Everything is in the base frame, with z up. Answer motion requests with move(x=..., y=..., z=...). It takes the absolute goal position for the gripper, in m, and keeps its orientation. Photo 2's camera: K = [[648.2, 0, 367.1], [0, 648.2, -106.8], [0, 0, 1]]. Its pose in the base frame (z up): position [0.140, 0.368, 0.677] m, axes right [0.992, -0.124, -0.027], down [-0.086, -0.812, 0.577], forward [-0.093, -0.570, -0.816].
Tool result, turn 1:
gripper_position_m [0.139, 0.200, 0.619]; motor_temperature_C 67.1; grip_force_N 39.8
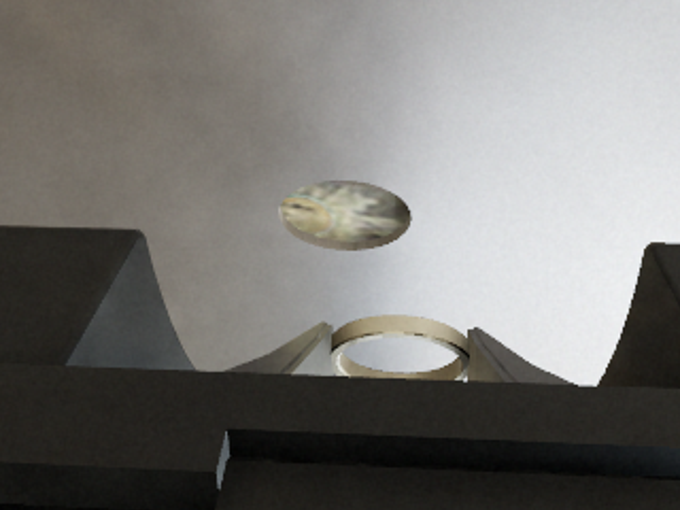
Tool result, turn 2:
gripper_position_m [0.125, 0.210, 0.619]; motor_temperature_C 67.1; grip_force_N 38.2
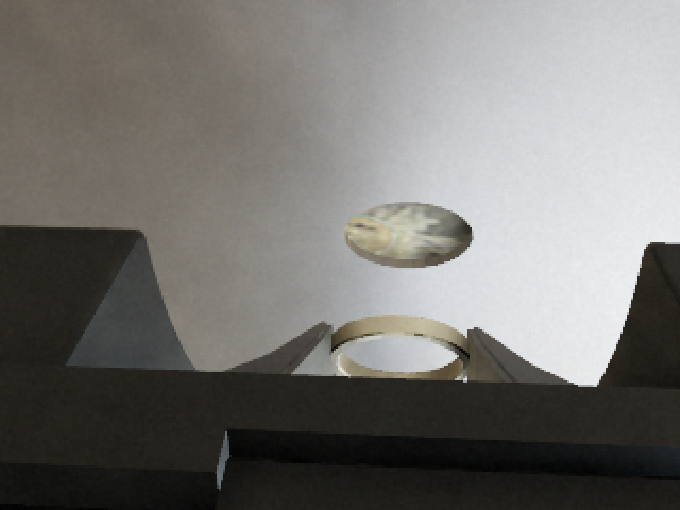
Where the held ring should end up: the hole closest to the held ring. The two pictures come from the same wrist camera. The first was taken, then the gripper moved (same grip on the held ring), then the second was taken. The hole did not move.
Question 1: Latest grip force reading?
38.2 N
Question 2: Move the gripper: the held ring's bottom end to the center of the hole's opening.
move(x=0.128, y=0.213, z=0.598)
